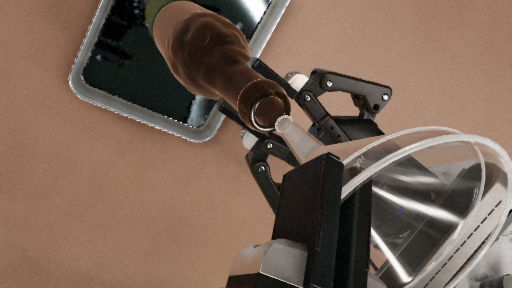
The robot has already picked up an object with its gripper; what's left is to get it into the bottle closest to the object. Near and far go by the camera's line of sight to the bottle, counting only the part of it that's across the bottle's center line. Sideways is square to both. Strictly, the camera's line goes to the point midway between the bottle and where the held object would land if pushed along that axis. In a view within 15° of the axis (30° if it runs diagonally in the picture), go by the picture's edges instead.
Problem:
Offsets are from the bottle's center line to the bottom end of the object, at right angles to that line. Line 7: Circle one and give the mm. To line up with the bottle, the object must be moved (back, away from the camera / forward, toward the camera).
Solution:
Forward, toward the camera, 11.2 mm
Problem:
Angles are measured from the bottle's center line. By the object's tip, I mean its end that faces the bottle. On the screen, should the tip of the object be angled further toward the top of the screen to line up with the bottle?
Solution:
No
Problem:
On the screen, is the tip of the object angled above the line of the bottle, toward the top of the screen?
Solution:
Yes
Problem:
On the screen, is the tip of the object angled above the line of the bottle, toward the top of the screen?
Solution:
Yes
